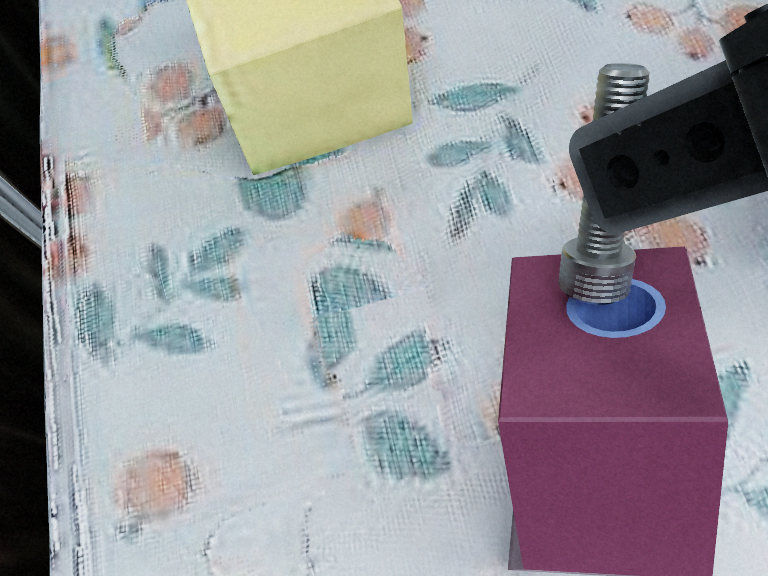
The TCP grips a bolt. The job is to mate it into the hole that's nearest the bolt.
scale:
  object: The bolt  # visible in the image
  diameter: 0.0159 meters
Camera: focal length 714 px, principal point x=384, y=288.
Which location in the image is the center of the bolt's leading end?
x=593, y=289
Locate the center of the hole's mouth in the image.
x=614, y=306
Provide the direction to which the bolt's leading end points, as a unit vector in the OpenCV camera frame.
[0.02, 0.88, 0.48]
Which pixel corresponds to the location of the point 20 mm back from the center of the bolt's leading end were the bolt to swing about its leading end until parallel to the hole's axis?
x=589, y=215
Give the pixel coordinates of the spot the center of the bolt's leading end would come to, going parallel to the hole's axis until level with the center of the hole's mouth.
x=593, y=301
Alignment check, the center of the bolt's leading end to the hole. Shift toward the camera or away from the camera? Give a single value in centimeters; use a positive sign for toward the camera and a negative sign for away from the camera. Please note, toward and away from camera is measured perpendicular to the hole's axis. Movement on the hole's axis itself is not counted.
0.20
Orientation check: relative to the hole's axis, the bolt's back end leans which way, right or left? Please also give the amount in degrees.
Right, 9°
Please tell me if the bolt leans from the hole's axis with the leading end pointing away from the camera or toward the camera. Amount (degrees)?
Toward, 10°
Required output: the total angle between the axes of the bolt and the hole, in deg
14°
